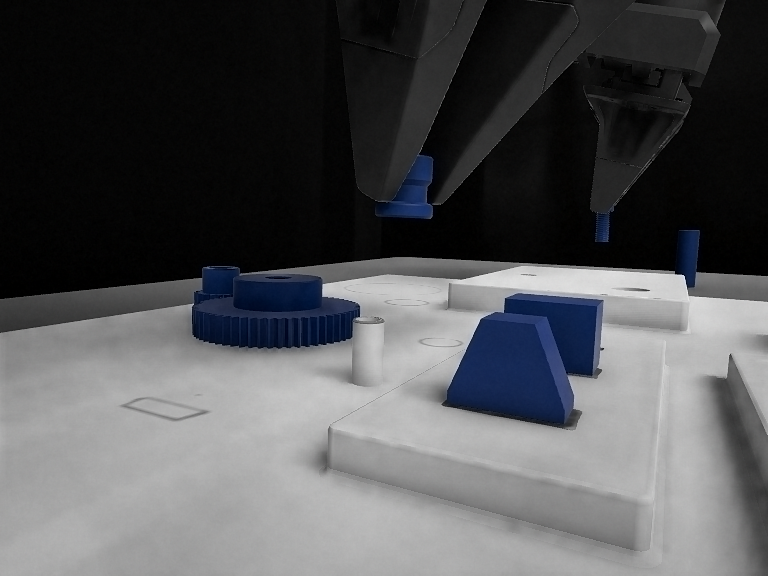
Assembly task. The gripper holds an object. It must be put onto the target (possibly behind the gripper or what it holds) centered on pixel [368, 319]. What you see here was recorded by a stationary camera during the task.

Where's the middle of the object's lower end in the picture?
(403, 217)

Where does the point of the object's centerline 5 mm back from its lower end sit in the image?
(404, 197)

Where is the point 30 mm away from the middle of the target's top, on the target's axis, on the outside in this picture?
(371, 203)

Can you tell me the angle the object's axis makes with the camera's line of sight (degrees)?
89.9

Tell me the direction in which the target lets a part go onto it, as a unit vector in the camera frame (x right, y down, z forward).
[-0.02, 0.99, 0.12]

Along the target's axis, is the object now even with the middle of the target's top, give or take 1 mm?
no

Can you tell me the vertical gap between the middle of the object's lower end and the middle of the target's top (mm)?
27

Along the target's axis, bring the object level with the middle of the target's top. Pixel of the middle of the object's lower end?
(400, 320)

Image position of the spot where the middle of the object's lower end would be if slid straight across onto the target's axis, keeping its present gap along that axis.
(370, 216)

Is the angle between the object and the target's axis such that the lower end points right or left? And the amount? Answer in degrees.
1.2° left

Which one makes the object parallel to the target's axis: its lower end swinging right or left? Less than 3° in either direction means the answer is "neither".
neither

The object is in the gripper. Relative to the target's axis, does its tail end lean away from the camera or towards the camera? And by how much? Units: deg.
0.8° towards

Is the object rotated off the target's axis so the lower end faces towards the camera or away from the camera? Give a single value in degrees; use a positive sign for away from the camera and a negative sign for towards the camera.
0.8

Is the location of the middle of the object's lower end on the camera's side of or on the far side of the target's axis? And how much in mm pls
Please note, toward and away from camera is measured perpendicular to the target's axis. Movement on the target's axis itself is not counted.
1 mm to the camera's side

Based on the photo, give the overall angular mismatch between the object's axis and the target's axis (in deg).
1.4
